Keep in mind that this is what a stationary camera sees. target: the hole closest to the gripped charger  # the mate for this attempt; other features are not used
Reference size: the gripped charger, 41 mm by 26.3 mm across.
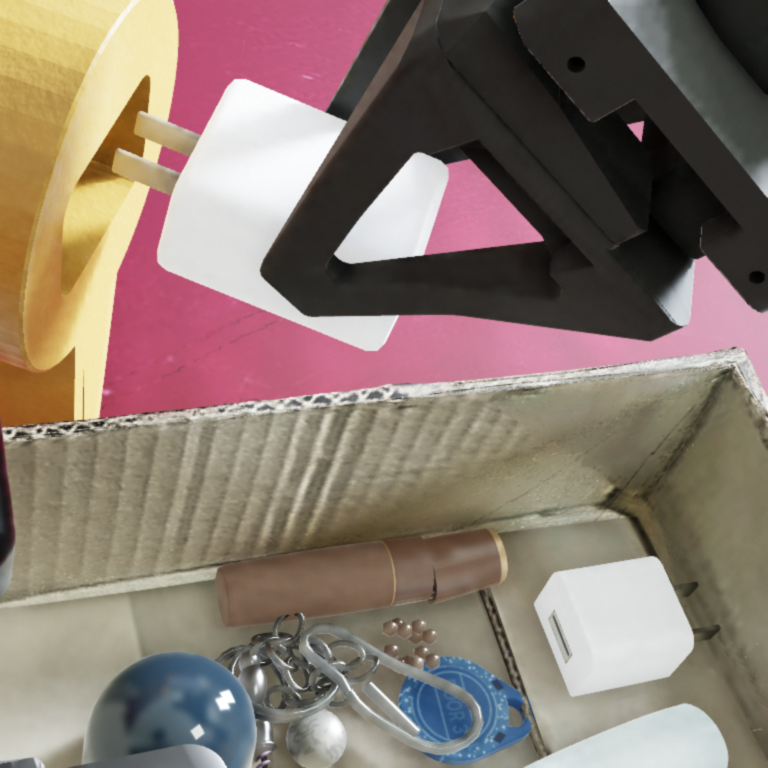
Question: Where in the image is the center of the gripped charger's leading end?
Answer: (125, 140)
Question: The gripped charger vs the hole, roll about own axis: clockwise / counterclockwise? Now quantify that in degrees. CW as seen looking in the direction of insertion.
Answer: 1° clockwise
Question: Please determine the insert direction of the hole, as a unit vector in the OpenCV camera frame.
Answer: [-0.94, -0.33, 0.00]
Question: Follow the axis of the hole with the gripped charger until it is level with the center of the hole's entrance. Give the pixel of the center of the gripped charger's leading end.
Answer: (118, 137)
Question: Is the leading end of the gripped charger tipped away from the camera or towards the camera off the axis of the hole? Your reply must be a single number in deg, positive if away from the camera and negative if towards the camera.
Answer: -4
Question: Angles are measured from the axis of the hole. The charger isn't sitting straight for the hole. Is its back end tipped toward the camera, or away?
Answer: Away
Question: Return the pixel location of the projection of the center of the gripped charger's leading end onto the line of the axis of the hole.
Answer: (113, 187)
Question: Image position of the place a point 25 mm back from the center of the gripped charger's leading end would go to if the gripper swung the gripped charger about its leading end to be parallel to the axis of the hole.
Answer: (240, 180)
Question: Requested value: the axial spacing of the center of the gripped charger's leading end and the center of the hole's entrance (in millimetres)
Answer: 2
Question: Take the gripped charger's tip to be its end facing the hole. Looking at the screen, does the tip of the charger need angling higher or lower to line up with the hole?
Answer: Lower
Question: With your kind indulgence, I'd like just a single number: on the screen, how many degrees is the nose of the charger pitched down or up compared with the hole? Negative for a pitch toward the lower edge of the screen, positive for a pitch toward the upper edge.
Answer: +3°
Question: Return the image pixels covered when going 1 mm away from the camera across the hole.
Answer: 1.2
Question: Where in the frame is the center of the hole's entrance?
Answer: (106, 184)
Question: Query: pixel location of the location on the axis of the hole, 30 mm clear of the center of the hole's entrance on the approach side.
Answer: (242, 232)
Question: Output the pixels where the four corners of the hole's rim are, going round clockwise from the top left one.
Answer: (152, 61), (142, 169), (59, 309), (63, 203)
